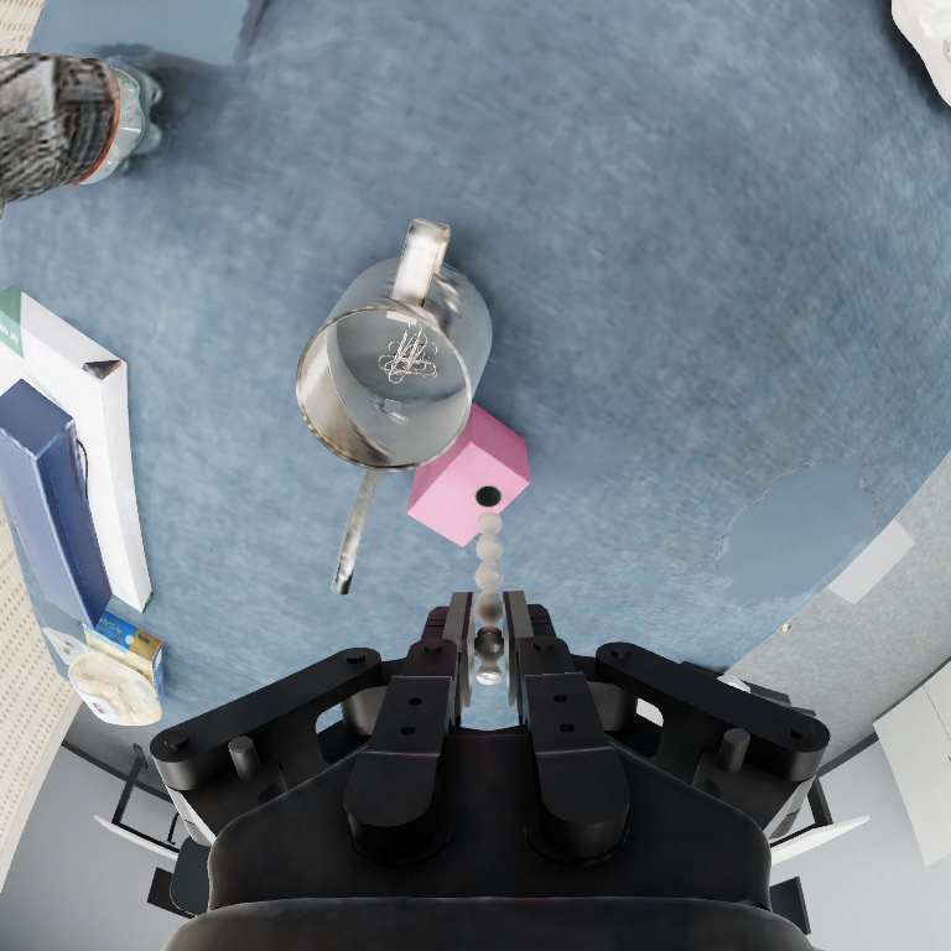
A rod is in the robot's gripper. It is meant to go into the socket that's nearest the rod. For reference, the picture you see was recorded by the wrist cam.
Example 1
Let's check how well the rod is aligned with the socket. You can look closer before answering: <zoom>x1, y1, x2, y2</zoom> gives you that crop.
<zoom>410, 440, 550, 580</zoom>
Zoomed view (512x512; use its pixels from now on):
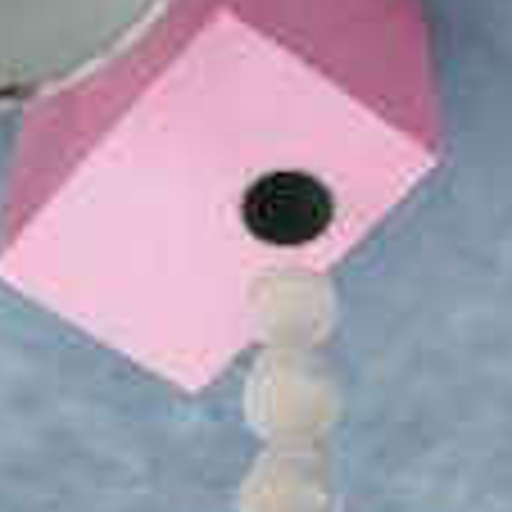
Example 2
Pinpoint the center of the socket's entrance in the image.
(287, 209)
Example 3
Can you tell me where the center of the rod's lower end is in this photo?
(290, 295)
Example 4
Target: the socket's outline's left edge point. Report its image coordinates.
(241, 208)
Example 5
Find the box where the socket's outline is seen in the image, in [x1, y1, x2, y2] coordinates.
[241, 171, 333, 245]
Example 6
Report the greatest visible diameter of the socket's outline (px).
91
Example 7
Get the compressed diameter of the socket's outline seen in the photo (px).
74
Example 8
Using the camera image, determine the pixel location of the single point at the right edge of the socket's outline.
(333, 209)
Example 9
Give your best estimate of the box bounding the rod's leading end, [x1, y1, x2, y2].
[245, 259, 336, 329]
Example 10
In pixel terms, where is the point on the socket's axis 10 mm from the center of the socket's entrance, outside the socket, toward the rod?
(286, 255)
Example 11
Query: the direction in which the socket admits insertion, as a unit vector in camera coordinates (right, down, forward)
[0.03, -0.55, 0.83]
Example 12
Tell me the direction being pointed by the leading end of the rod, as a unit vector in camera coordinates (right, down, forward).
[0.02, -0.57, 0.82]
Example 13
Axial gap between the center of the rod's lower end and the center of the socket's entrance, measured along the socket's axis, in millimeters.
21.3 mm
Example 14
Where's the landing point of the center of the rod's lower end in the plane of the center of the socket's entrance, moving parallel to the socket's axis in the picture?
(291, 191)
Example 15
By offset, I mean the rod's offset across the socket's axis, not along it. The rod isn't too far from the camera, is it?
No, it isn't.
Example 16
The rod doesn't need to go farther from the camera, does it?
Yes, it does.
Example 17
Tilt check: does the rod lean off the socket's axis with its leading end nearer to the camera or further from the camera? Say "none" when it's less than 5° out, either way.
none
